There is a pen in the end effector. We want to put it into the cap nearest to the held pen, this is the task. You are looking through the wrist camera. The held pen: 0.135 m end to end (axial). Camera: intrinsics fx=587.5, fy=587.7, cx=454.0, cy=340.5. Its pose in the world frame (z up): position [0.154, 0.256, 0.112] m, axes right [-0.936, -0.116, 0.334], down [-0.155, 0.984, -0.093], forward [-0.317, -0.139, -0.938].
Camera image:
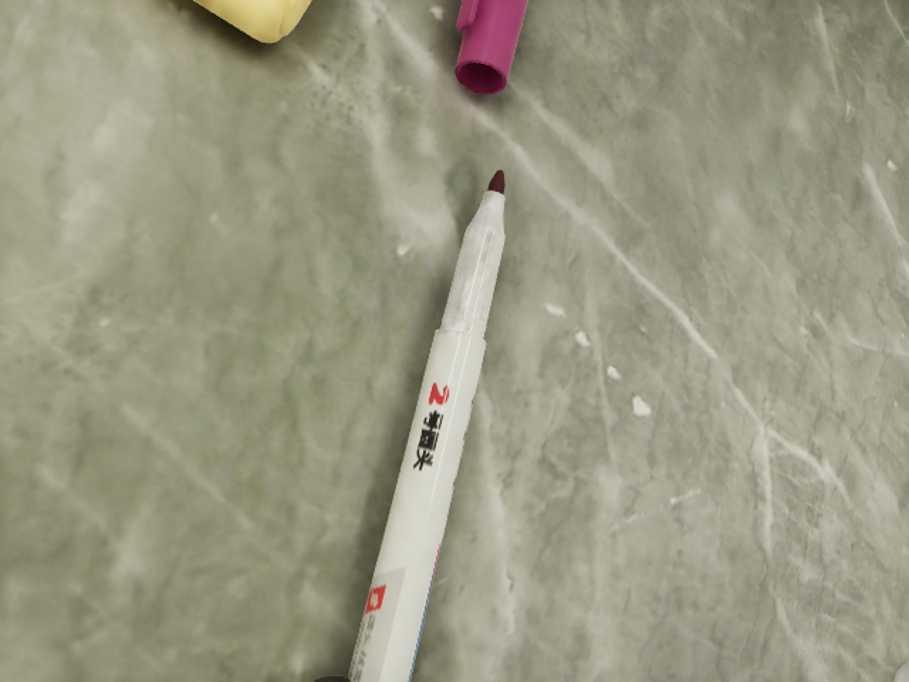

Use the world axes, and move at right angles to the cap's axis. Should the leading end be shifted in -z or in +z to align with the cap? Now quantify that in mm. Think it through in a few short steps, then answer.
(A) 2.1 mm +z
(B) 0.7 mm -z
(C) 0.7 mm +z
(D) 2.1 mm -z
Move right ≈ -8.4 mm, along [-0.95, 0.12, 0.28]
Move away from the camera ≈ -1.7 mm, along [-0.27, 0.03, -0.96]
z: -8.4 × 0.28 + -1.7 × -0.96 = -0.7 mm
Final answer: B

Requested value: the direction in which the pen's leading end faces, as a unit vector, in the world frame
[-0.13, -0.99, -0.01]

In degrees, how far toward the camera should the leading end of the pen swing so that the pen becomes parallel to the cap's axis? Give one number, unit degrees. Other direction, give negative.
+1

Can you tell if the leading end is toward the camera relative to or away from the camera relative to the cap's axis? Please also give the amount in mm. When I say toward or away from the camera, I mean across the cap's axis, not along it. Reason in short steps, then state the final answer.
Leading end at [500, 170], cap at [480, 78]
Gap along the axis ≈ 17.6 mm
Pushed straight in, it lands at [519, 93]
Its miss has a component of 4.9 px away from the camera
Scale that way ≈ 2.96 px/mm
Offset = 4.9 / 2.96 = 1.7 mm
Final answer: away, 1.7 mm

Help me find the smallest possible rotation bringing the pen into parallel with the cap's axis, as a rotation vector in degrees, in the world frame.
[-1, 0, 0]
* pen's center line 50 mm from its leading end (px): [442, 413]
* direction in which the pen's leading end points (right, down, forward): [0.23, -0.96, 0.18]
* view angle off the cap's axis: 56°
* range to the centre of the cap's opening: 13.1 cm
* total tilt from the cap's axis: 1°
